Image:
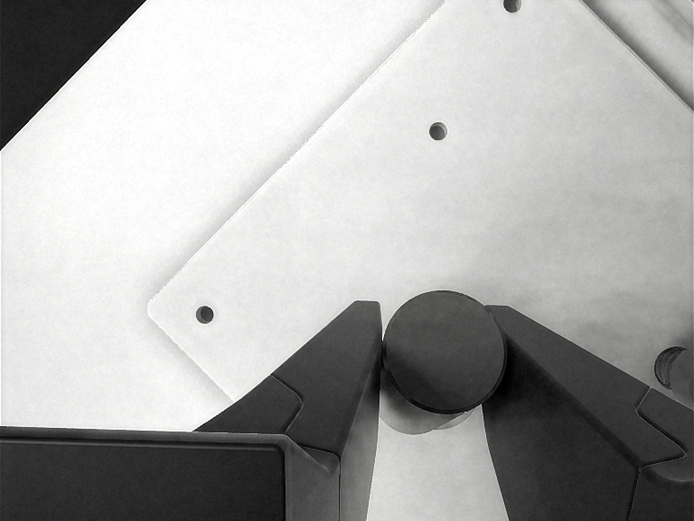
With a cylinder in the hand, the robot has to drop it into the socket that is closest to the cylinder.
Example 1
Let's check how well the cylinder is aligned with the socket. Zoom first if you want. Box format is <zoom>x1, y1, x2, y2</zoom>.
<zoom>250, 221, 550, 521</zoom>
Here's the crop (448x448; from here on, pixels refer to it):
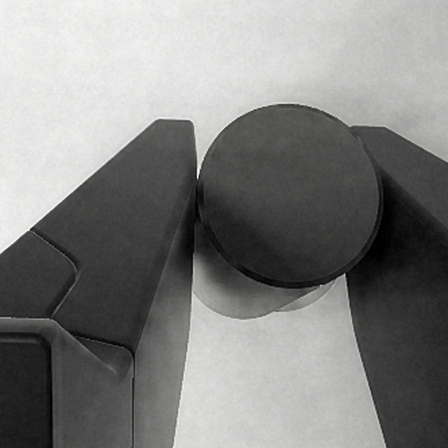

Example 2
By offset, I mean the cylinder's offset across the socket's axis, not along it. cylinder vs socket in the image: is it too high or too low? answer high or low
high

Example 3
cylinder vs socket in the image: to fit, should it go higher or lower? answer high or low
low

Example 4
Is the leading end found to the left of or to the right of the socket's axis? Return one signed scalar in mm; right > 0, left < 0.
-6.0

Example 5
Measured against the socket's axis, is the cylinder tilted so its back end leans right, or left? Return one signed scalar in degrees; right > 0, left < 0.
1

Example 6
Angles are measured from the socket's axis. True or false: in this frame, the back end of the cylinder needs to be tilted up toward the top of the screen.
False

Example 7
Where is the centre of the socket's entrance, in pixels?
[281, 249]

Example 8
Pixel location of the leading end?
[242, 256]

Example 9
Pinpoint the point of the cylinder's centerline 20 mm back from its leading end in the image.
[257, 236]

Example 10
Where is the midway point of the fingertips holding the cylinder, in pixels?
[250, 170]

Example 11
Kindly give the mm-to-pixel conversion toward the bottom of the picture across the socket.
7.2

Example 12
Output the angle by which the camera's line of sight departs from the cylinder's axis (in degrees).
8

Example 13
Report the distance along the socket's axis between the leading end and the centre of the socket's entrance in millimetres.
Hard to tell from nearly end-on: about 6 to 22 mm. A side view would settle it.

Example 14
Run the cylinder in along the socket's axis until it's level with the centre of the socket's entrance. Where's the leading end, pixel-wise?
[237, 243]

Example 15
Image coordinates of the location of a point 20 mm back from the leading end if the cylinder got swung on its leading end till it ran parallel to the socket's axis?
[255, 292]

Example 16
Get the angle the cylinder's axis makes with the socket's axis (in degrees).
18
